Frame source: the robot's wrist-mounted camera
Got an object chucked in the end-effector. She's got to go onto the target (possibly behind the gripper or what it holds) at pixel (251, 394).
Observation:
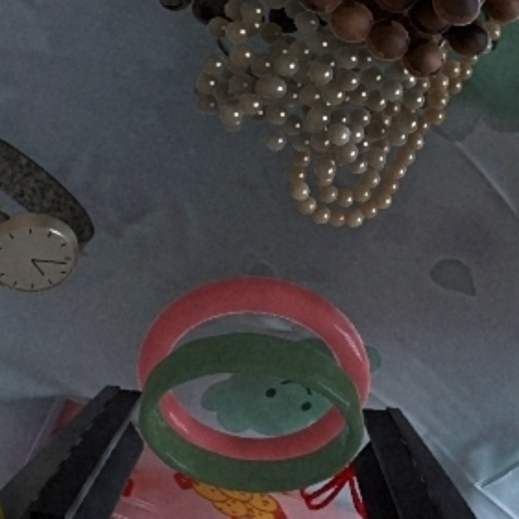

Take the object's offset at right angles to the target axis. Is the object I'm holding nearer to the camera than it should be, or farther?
It's nearer than it should be.

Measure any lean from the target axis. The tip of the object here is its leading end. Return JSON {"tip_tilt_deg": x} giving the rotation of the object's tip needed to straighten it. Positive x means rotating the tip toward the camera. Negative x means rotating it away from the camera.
{"tip_tilt_deg": -10}
